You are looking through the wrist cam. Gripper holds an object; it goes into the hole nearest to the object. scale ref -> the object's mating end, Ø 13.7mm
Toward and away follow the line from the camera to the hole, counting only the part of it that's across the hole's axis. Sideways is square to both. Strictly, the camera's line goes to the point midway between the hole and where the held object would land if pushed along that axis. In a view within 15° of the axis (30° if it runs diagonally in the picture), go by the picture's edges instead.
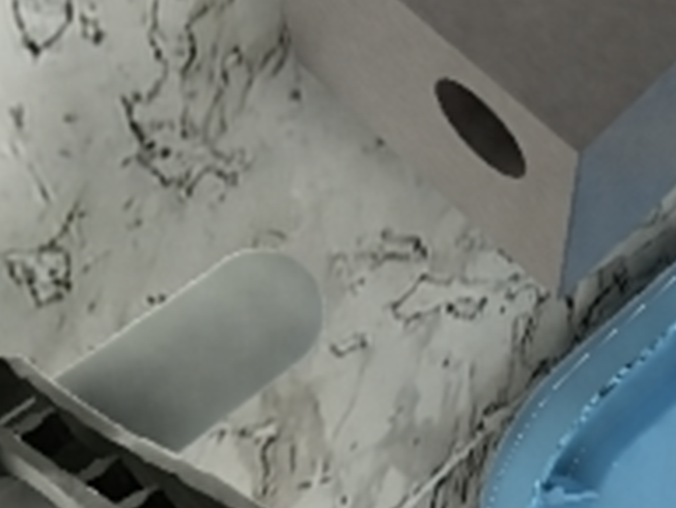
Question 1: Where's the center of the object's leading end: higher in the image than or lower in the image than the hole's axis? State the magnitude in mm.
higher, 0.2 mm
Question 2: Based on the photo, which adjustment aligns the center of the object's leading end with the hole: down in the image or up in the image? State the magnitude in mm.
down, 0.2 mm
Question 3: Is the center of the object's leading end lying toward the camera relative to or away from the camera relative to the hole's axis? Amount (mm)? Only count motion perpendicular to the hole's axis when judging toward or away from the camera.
toward, 4.5 mm
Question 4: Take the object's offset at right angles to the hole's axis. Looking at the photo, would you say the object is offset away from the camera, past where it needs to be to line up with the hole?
No
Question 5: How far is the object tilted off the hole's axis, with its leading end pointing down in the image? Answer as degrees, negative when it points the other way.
4
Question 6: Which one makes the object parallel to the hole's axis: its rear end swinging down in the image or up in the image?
down
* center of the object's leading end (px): (311, 274)
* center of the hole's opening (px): (479, 129)
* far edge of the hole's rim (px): (464, 142)
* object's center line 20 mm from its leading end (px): (160, 384)
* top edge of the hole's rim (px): (436, 81)
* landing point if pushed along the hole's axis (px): (488, 119)
